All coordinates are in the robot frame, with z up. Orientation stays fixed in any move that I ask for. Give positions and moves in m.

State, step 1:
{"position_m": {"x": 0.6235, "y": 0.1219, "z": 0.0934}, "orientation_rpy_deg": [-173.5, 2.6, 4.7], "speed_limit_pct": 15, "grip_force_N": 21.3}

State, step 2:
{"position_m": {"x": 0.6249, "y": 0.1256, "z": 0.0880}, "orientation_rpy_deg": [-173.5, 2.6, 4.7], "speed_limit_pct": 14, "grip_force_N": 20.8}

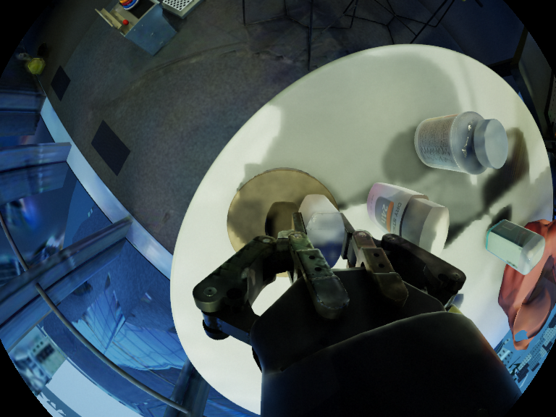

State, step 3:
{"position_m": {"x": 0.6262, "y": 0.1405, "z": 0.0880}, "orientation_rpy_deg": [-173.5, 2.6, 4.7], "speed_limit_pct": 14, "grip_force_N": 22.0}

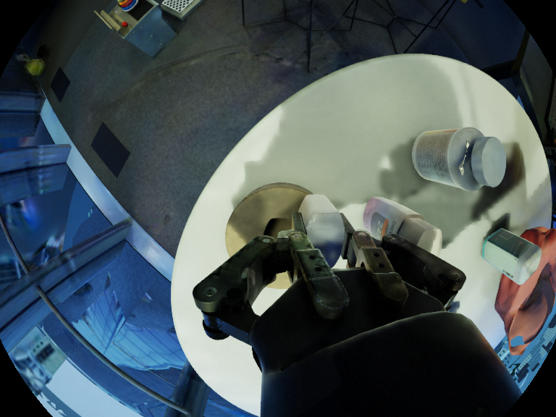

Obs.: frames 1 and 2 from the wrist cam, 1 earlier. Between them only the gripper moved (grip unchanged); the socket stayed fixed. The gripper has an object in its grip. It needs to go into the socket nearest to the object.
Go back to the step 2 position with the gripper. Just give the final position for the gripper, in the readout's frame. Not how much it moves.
{"x": 0.6249, "y": 0.1256, "z": 0.0880}

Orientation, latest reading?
[-173.5, 2.6, 4.7]
